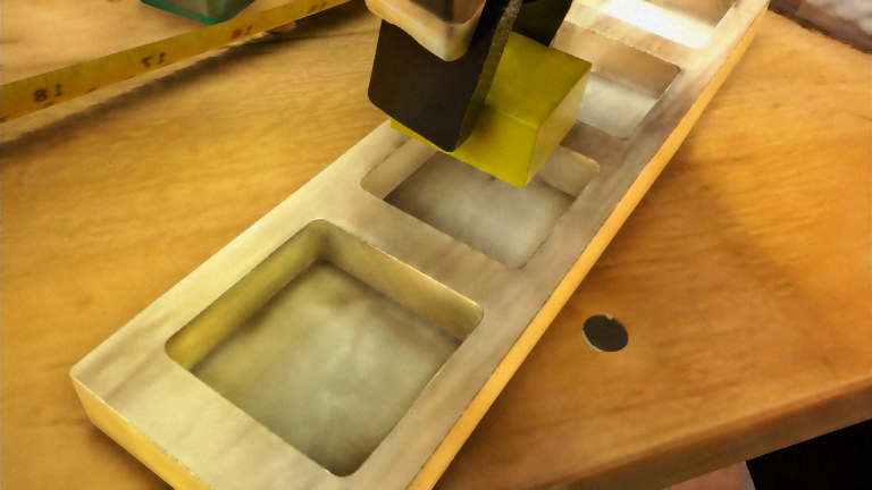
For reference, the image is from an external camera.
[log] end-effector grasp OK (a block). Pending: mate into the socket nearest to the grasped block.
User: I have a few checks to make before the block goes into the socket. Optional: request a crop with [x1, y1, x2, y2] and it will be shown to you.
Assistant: [310, 0, 730, 420]
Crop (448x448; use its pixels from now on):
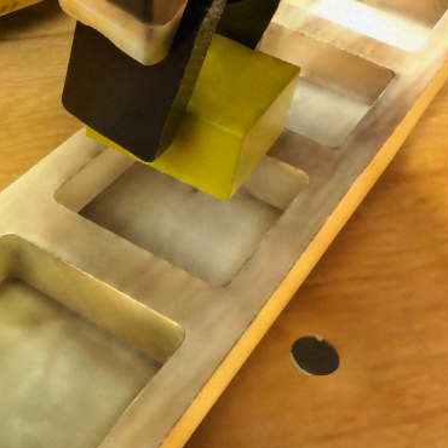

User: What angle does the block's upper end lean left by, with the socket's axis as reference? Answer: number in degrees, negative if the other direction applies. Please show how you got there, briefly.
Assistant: Leading end at (186, 133)
10 mm back along its center line: (195, 93)
If it were straight, that would be at (193, 93)
The difference has a component of 1.4 px right
At about 5.1 px/mm, that's 1.4 / 5.1 = 0.3 mm
Its upper end leans asin(0.3 / 10) = 2° that way, so its leading end points left
So: -2

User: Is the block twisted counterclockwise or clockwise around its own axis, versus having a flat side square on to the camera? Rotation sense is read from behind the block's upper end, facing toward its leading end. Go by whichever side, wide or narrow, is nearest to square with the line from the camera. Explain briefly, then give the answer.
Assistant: Across its leading end, its midline runs from (119, 103) to (257, 165)
Square to the camera, that would run from (109, 118) to (263, 149)
So it's rolled about 20° clockwise
So: Clockwise

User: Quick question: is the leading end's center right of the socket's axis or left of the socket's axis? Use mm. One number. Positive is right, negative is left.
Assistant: -1.7

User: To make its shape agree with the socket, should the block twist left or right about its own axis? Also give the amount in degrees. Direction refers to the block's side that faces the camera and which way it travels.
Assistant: Left, 3°

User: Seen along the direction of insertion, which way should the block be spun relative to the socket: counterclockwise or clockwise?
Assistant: It should be spun clockwise.

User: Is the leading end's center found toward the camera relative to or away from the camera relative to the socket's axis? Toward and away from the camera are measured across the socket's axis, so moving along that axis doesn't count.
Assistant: Away

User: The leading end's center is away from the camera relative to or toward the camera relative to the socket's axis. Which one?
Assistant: Away

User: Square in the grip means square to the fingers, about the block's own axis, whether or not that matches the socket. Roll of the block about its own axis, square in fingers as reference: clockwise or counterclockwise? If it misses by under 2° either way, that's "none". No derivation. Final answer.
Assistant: Counterclockwise

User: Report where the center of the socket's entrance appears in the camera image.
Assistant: (185, 186)

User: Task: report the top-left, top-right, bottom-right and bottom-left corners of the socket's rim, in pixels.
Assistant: (46, 197), (156, 104), (314, 176), (222, 292)

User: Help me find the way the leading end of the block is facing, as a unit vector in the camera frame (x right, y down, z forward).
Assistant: [-0.12, 0.67, 0.73]

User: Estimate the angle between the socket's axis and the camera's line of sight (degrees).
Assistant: 50°

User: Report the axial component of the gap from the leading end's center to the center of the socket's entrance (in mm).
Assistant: 2.8 mm

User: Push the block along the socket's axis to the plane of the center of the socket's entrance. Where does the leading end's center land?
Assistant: (184, 144)
